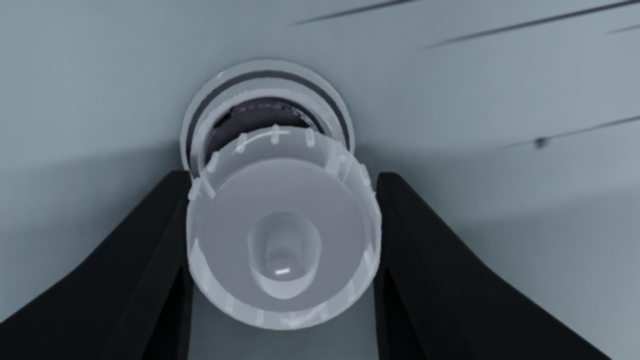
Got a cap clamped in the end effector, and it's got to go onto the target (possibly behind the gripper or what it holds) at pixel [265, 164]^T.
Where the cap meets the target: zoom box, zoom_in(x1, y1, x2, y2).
zoom_in(130, 20, 470, 360)
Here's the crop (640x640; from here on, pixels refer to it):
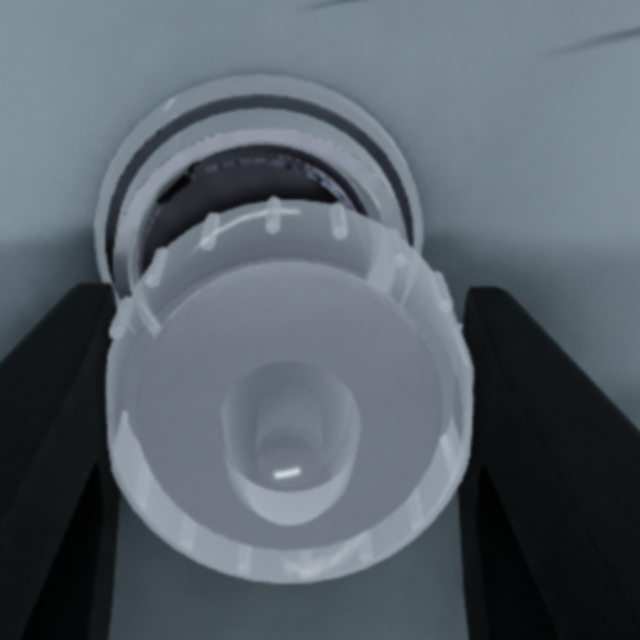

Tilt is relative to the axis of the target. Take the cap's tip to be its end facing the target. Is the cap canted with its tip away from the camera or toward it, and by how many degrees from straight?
Tip away from the camera, 9°

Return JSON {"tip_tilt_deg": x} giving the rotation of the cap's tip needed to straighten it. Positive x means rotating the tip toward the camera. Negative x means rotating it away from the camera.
{"tip_tilt_deg": 9}

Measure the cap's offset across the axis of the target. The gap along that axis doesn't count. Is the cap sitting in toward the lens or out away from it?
out

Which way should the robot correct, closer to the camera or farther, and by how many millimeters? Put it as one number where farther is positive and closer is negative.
-7.8 mm

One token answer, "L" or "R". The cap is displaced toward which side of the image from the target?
R
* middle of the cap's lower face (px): (290, 368)
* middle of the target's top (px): (254, 271)
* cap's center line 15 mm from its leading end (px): (289, 437)
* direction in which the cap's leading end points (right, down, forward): [-0.05, -0.30, 0.95]
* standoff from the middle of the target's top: 3.7 mm
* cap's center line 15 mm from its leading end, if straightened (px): (301, 464)
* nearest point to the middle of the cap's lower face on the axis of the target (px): (256, 289)
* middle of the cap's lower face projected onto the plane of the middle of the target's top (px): (287, 348)
